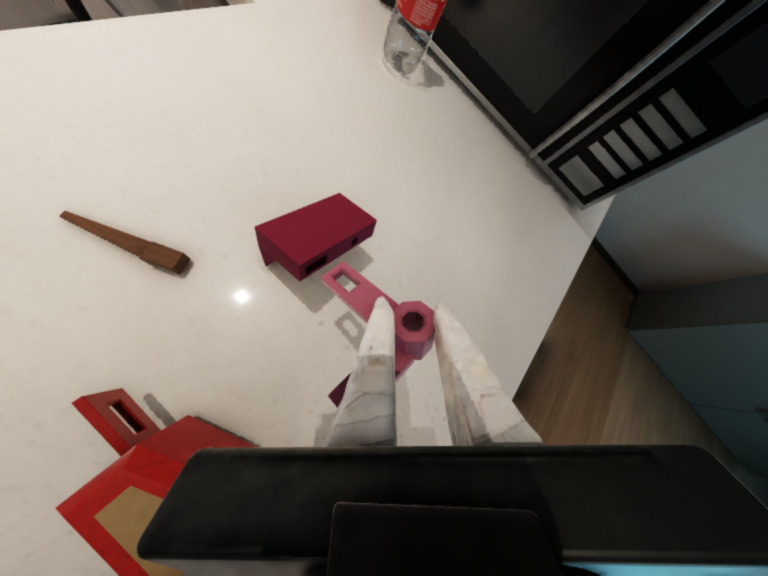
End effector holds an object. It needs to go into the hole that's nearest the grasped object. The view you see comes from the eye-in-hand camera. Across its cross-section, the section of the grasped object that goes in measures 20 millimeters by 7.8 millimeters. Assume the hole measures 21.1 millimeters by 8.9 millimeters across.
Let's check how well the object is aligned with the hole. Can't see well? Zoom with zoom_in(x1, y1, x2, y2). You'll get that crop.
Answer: zoom_in(290, 170, 460, 340)
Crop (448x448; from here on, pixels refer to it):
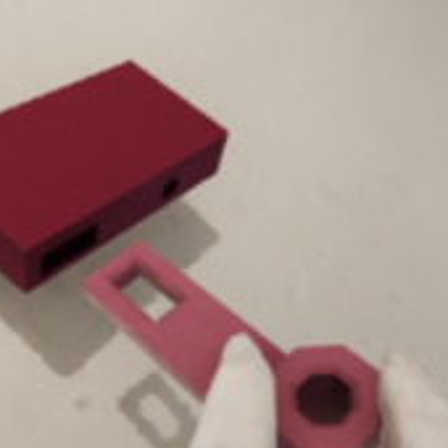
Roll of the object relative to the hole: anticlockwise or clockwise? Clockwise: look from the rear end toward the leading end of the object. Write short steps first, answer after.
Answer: Across its leading end, its midline runs from (83, 291) to (142, 248)
Matched to the hole, that would run from (81, 285) to (143, 254)
So it's rolled about 14° anticlockwise
Answer: anticlockwise
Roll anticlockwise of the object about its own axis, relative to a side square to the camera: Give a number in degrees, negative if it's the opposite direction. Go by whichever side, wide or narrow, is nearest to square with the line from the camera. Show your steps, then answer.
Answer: Across its leading end, its midline runs from (83, 291) to (142, 248)
Square to the camera, that would run from (88, 297) to (138, 240)
So it's rolled about 19° clockwise
Answer: -19
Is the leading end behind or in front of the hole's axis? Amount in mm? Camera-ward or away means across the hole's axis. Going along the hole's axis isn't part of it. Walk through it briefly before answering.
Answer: Leading end at (113, 269), hole at (70, 249)
Gap along the axis ≈ 18.4 mm
Pushed straight in, it lands at (65, 228)
Its miss has a component of 17.6 px toward the viewer
Scale that way ≈ 1.79 px/mm
Offset = 17.6 / 1.79 = 9.8 mm
Answer: 9.8 mm in front
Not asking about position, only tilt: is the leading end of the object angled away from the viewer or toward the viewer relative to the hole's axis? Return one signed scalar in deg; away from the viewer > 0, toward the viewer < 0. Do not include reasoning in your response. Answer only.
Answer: 15
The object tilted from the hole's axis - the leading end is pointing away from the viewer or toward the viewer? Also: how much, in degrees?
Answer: 15° away
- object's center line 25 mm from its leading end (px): (175, 321)
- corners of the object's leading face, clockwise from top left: (79, 282), (139, 238), (145, 257), (87, 300)
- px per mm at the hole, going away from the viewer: 1.7
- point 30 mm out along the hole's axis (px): (146, 313)
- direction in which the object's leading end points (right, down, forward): [-0.71, -0.55, 0.45]
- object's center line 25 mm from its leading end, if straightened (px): (183, 327)
